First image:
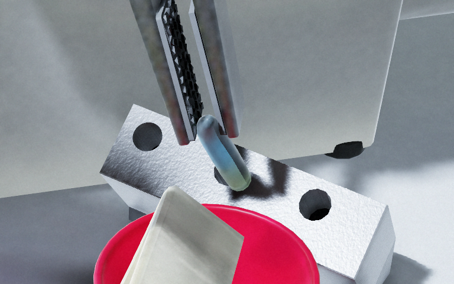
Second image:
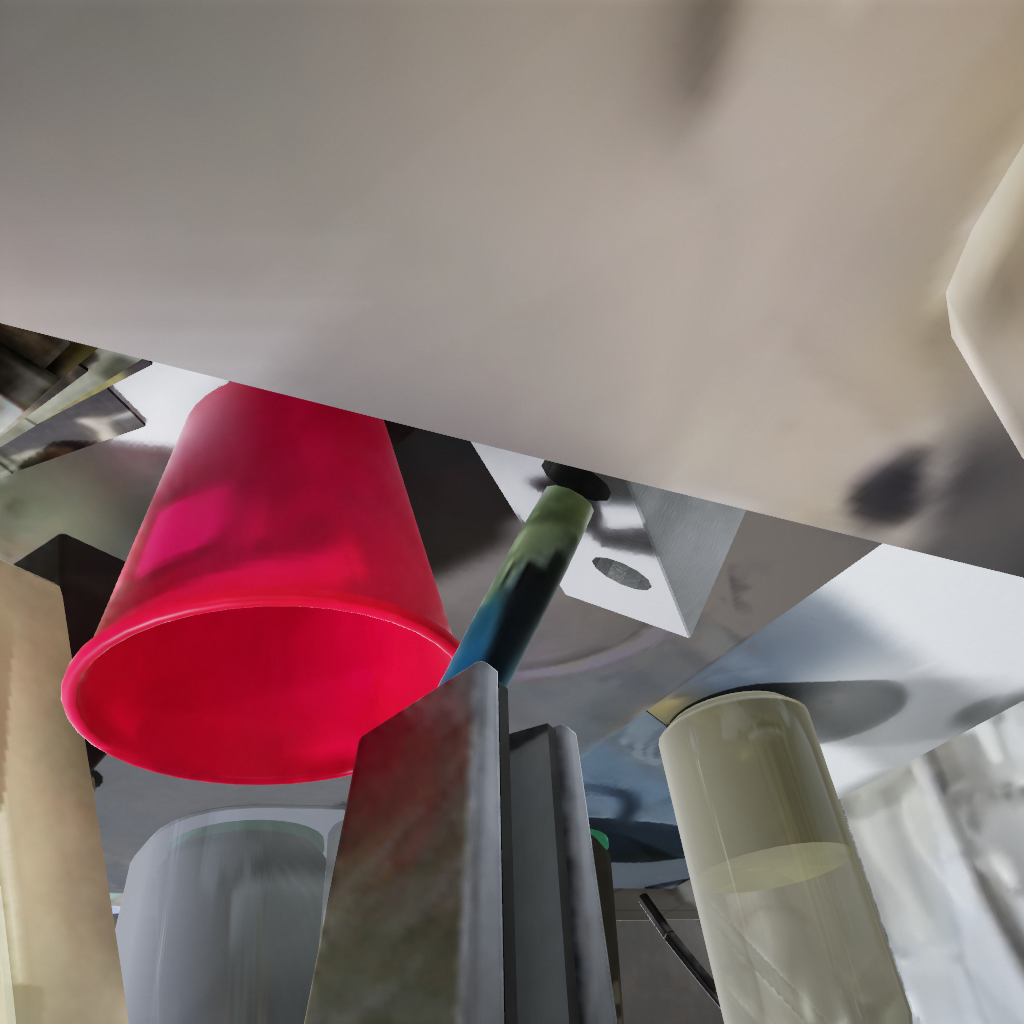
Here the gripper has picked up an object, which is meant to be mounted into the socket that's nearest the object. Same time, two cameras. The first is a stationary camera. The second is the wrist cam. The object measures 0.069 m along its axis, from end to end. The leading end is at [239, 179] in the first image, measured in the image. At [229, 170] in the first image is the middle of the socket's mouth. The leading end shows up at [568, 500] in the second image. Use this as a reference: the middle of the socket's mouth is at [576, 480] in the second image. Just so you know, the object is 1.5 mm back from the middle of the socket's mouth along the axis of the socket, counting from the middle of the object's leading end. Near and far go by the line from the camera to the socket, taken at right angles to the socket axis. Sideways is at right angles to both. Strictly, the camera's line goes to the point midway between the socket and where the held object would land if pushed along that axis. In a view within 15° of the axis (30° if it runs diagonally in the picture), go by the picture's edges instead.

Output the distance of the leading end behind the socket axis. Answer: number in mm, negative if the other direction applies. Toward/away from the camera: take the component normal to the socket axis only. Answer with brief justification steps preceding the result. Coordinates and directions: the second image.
The second image: leading end at [568, 500], socket at [576, 480]
The first image: leading end at [239, 179], socket at [229, 170]
Let g be the gap along the axis, d the offset away from the second image's camera, and s the offset to the right in the second image
s ≈ 0.5 mm
In the second image it looks 3.8 mm out along the axis: 0.92 g + 0.39 d = 3.8
In the first image it looks -5.3 mm out along the axis: 0.34 g - 0.93 d + 0.15 s = -5.3
Solving: g = 1.5 mm, d = 6.3 mm
So: +6.3
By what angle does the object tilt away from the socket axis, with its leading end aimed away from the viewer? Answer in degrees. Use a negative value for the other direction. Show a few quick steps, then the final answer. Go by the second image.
Leading end at [568, 500]
30 mm back along its center line: [492, 647]
If it were straight, that would be at [491, 650]
The difference has a component of 2.2 px toward the viewer
At about 1.19 px/mm, that's 2.2 / 1.19 = 1.8 mm
Its back end leans asin(1.8 / 30) = 3° that way, so its leading end points away from the viewer
So: +3
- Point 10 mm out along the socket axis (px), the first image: [225, 162]
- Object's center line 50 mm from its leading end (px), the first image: [211, 133]
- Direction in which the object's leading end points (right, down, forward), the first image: [0.21, 0.35, 0.91]
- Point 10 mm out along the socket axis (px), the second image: [550, 529]
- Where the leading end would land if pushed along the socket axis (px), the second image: [572, 493]
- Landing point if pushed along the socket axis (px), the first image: [240, 181]
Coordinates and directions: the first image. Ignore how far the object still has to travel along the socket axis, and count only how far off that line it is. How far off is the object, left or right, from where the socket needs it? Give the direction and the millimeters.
1.5 mm right
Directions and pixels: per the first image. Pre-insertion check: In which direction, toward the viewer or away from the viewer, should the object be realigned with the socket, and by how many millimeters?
Away from the viewer, 6.1 mm
